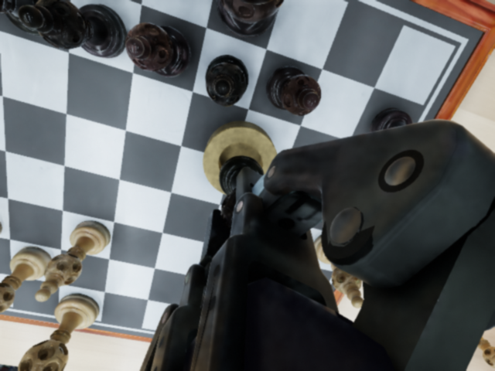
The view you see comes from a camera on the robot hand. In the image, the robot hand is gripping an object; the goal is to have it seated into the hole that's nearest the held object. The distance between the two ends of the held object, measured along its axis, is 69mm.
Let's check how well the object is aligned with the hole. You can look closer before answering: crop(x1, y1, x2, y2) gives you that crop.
crop(180, 110, 280, 210)
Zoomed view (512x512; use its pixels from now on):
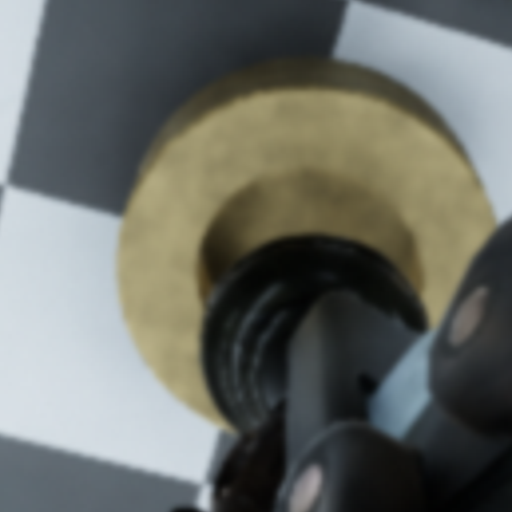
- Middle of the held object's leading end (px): [317, 338]
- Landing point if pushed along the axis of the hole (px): [314, 295]
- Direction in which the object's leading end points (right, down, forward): [-0.03, -0.42, 0.91]

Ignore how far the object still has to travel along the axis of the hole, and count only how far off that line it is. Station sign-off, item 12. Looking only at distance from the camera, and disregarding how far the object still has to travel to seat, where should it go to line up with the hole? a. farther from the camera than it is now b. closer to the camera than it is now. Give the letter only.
b
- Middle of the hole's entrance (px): [310, 278]
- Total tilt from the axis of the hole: 1°
